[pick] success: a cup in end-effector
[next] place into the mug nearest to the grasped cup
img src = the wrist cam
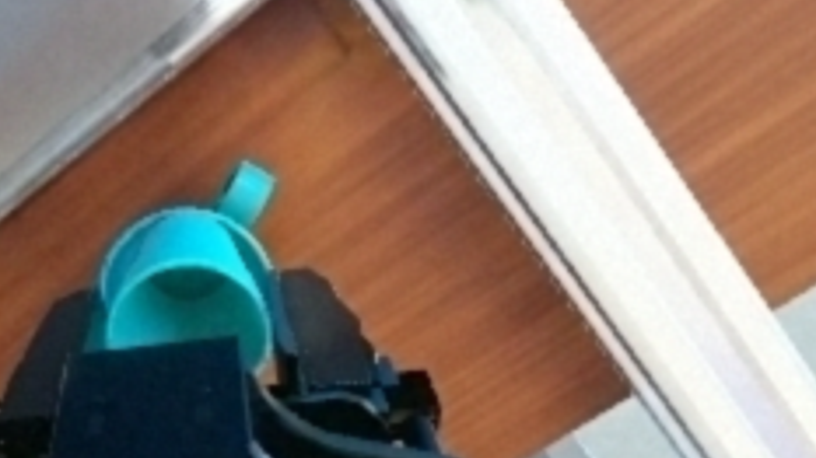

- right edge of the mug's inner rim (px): [270, 299]
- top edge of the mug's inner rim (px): [186, 214]
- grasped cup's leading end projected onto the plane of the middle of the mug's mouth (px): [188, 254]

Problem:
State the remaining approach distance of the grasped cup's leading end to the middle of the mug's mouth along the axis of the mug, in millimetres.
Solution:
Hard to tell from nearly end-on: probably 0 to 20 mm. A look from the side would settle it.
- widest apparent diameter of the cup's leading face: 95 px
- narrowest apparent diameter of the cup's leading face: 88 px

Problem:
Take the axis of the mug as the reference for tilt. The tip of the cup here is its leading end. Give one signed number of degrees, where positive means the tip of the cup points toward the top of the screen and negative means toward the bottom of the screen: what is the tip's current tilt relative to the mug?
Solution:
12

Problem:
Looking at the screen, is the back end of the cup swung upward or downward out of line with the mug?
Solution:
downward
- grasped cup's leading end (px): [188, 257]

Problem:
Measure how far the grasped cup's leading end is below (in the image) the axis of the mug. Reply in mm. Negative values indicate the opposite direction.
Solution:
-14

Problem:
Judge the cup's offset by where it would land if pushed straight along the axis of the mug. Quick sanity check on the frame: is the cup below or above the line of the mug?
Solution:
Above
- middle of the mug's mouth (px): [185, 298]

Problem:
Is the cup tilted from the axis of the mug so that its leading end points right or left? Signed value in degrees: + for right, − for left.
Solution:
-2

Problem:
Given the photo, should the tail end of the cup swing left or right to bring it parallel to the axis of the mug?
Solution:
left
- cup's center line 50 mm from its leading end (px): [188, 332]
